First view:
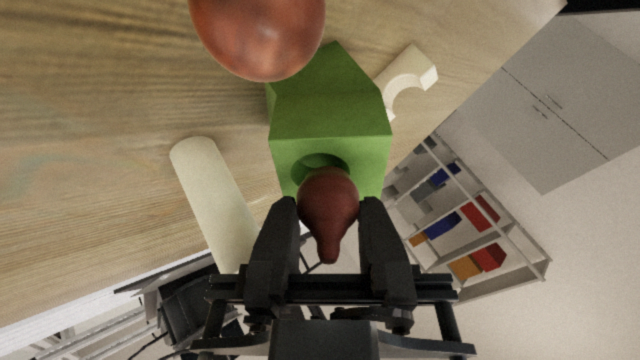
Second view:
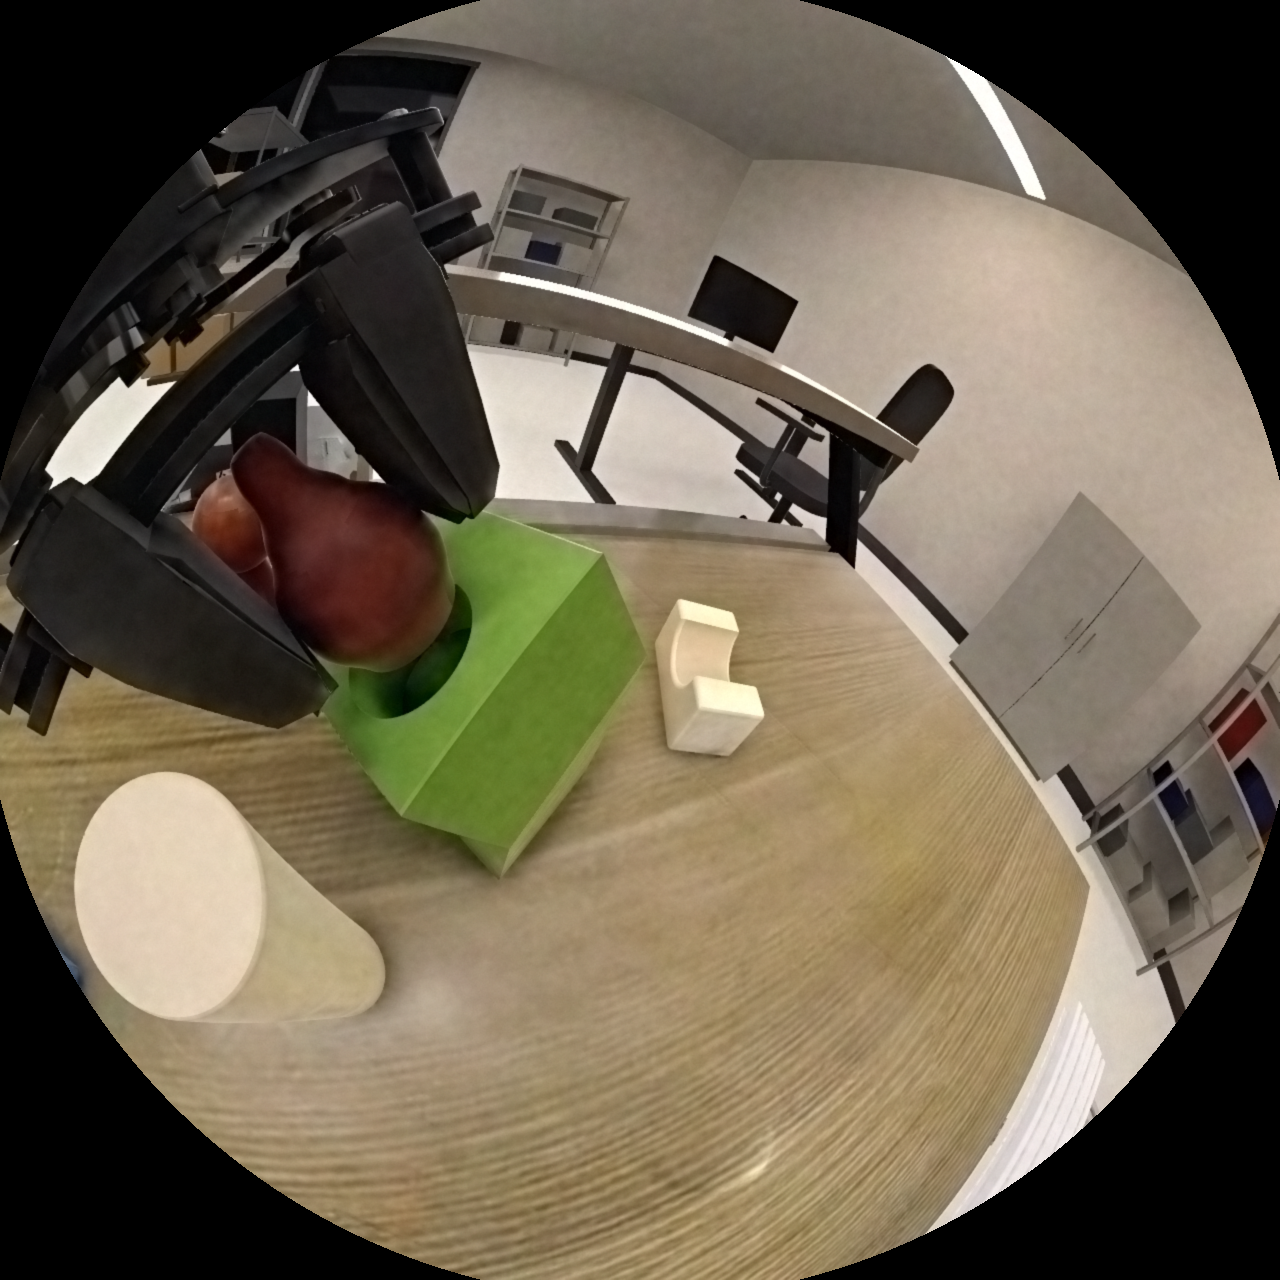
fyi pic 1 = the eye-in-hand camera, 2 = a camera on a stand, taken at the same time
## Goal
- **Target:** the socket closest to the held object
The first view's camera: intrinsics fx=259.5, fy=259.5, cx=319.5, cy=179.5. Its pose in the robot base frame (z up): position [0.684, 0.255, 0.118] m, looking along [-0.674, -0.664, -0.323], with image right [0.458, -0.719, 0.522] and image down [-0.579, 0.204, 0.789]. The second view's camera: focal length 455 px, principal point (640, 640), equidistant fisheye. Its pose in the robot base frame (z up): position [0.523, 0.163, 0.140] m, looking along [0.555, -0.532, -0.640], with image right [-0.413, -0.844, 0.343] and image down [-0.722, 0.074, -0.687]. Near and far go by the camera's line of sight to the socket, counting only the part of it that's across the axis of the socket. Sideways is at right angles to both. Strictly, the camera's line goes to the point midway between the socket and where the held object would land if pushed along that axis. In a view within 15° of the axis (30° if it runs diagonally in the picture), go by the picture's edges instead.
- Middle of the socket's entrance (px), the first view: (320, 174)
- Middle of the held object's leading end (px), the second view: (403, 615)
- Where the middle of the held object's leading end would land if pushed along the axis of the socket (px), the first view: (327, 174)
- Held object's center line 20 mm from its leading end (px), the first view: (327, 213)
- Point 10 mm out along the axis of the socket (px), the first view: (320, 188)
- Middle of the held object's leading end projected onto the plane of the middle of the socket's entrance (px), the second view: (418, 629)

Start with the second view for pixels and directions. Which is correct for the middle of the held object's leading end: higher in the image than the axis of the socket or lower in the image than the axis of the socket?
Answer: Higher
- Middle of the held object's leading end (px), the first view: (327, 182)
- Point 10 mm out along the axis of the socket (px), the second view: (375, 617)
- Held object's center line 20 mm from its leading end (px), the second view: (338, 551)
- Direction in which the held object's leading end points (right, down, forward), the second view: [0.24, 0.51, 0.83]
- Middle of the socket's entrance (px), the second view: (405, 643)
